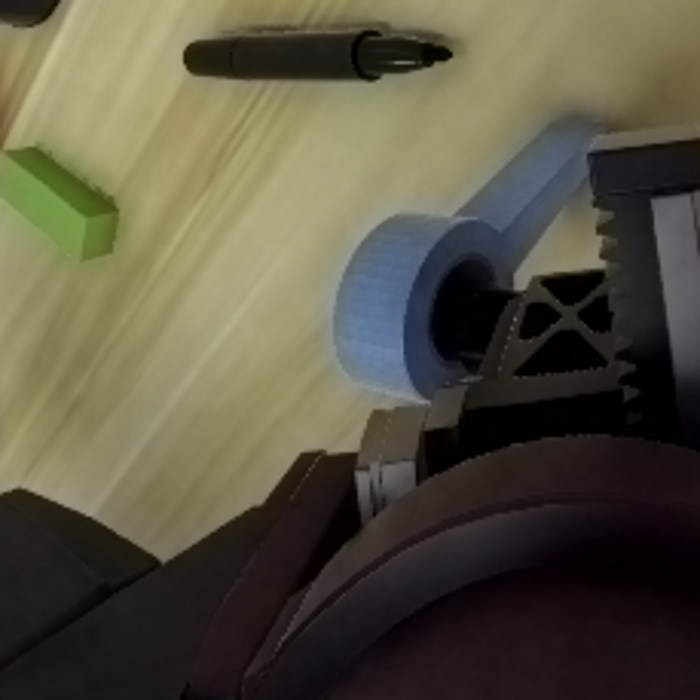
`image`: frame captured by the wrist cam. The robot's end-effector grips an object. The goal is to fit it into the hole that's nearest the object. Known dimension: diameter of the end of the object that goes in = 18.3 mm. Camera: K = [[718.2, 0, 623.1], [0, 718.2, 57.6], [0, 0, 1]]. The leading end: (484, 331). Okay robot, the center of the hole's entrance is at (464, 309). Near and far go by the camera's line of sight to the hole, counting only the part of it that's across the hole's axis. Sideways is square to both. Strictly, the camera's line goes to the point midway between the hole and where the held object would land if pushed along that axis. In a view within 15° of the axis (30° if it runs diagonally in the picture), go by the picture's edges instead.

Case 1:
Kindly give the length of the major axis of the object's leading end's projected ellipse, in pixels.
91
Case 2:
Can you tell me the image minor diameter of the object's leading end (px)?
52
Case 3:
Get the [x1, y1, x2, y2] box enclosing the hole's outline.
[431, 258, 494, 362]
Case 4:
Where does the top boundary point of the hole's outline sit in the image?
(477, 259)
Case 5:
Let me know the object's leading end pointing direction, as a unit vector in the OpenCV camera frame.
[-0.88, 0.08, 0.47]
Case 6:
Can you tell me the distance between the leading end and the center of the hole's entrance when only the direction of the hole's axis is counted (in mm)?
2.6
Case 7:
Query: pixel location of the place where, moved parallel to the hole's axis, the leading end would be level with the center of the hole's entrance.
(474, 329)
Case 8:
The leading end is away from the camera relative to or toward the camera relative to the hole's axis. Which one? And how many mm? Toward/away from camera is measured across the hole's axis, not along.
5.2 mm away
